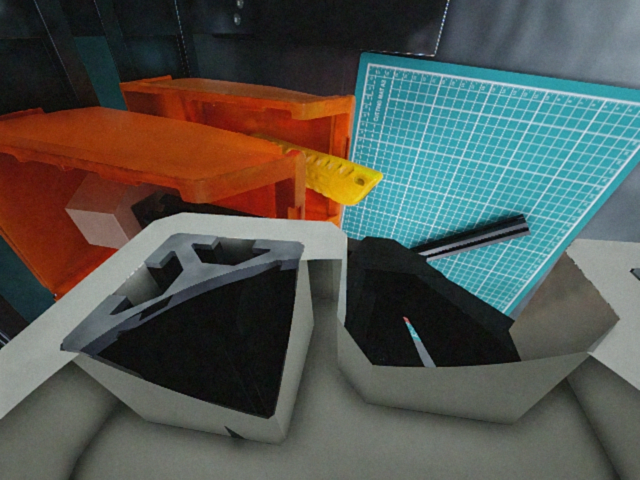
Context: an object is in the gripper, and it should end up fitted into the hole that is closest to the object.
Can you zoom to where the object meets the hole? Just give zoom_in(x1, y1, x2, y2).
zoom_in(100, 170, 200, 270)
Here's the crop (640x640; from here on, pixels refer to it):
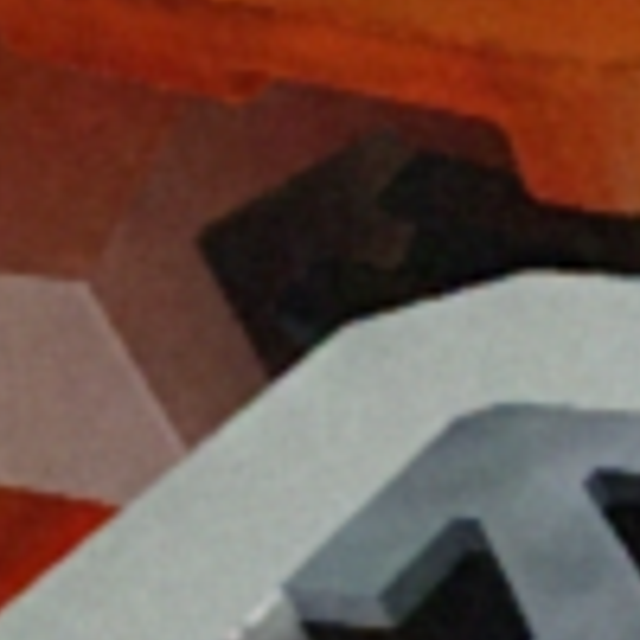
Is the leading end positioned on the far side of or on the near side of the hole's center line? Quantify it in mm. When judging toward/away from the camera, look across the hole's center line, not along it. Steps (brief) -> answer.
Leading end at [416, 302], hole at [351, 283]
Gap along the axis ≈ 3.4 mm
Pushed straight in, it lands at [387, 298]
Its miss has a component of 37.5 px to the far side
Scale that way ≈ 9.98 px/mm
Offset = 37.5 / 9.98 = 3.8 mm
Final answer: 3.8 mm to the far side
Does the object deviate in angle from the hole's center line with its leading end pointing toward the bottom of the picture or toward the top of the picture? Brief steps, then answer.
Leading end at [416, 302]
10 mm back along its center line: [500, 325]
If it were straight, that would be at [503, 311]
The difference has a component of 13.9 px toward the bottom of the picture
At about 11.48 px/mm, that's 13.9 / 11.48 = 1.2 mm
Its back end leans asin(1.2 / 10) = 7° that way, so its leading end points toward the top of the picture
Final answer: up
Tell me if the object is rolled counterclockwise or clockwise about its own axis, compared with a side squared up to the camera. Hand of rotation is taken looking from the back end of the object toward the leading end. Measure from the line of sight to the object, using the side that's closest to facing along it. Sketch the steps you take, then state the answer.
Across its leading end, its midline runs from [339, 387] to [488, 222]
Square to the camera, that would run from [381, 409] to [451, 195]
So it's rolled about 28° clockwise
Final answer: clockwise
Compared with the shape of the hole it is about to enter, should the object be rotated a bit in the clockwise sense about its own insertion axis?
Yes
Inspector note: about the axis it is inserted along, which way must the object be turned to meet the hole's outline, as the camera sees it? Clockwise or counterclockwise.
clockwise
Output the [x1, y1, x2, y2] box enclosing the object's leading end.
[264, 143, 545, 455]
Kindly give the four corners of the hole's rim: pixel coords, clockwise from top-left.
[189, 234], [391, 121], [485, 324], [309, 450]
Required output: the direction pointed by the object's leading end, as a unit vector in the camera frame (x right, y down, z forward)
[-0.92, -0.23, 0.33]
